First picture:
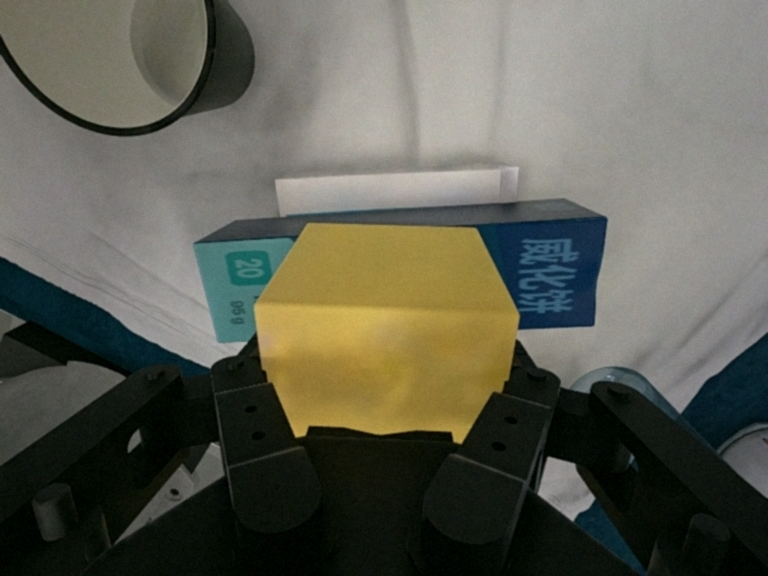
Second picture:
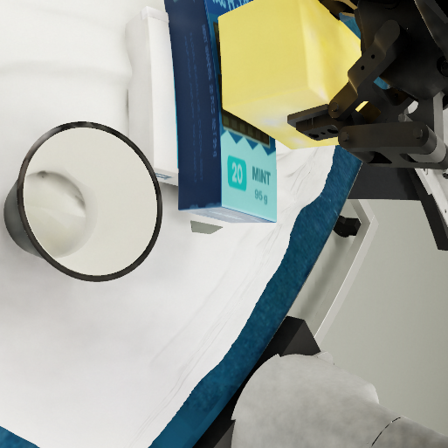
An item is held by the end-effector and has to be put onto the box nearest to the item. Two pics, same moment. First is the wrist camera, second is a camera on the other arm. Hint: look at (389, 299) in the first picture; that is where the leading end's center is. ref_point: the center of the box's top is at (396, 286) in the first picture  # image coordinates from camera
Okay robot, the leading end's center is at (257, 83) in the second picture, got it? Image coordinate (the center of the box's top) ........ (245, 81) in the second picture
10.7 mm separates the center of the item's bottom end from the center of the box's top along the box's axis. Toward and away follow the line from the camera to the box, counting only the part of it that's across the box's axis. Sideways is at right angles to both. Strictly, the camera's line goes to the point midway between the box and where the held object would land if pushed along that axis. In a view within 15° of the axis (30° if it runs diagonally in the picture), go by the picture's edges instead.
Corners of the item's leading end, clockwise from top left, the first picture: (306, 221), (476, 226), (458, 365), (315, 360)
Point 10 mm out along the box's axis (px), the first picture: (395, 294)
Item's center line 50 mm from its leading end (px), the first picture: (385, 368)
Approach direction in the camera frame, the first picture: [0.05, -0.37, 0.93]
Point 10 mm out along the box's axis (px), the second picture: (254, 78)
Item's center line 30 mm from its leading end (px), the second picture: (290, 74)
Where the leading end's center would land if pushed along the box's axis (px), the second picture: (247, 87)
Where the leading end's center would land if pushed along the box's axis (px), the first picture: (389, 290)
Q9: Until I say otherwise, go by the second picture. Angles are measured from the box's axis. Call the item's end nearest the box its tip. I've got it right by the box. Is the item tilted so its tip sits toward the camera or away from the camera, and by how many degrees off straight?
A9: Tip toward the camera, 4.3°
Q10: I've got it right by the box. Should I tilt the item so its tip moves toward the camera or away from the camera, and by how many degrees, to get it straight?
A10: Tip away from the camera, 4.3°
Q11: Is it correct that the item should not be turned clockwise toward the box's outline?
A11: Yes
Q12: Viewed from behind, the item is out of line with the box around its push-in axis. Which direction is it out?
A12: Clockwise
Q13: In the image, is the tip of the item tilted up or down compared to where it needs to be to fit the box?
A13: up
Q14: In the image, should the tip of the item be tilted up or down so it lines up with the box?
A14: down
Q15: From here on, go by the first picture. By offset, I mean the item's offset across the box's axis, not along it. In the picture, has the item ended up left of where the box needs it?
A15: Yes
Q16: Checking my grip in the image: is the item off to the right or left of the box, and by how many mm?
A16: Left, 2.8 mm
